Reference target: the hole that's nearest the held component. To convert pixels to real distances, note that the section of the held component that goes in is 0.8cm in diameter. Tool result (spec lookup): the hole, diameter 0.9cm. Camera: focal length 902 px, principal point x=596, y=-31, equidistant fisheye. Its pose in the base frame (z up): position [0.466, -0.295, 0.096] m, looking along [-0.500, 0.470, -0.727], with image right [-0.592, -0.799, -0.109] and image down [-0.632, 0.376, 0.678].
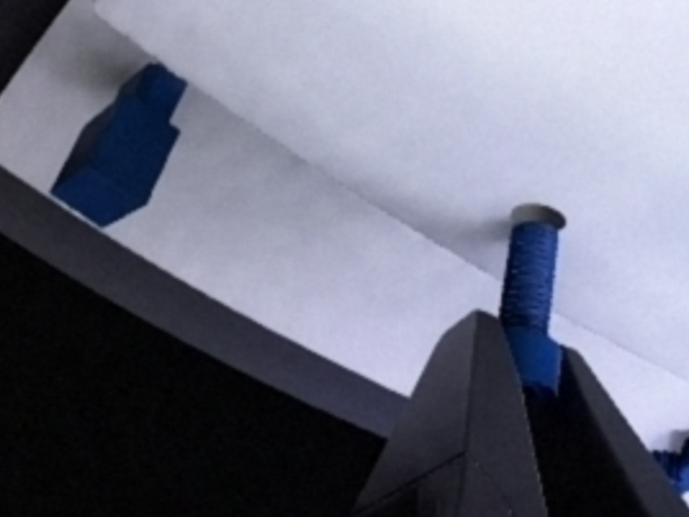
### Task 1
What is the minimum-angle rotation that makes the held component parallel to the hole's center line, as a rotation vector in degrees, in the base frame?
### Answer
[-2, 1, 0]

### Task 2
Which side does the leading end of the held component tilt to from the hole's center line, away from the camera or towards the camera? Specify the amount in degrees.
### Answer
Away, 1°

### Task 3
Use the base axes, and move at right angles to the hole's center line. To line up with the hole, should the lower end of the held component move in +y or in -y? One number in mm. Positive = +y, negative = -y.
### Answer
-2.6

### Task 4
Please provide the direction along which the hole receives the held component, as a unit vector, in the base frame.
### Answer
[0.00, 0.00, -1.00]

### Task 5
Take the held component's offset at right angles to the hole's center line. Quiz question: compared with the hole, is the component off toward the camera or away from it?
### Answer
Away from it

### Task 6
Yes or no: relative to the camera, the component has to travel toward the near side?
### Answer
Yes

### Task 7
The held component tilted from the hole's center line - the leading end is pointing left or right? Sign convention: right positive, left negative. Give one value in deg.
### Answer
-2
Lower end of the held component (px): x=535, y=233
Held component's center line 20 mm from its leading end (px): x=520, y=342
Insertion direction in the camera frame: [0.11, -0.68, 0.73]
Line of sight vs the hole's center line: 60°
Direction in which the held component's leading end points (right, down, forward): [0.07, -0.67, 0.74]
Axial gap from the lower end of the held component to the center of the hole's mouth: 0.7 mm
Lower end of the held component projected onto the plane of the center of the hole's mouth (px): x=535, y=230
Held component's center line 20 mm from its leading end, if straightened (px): x=516, y=342
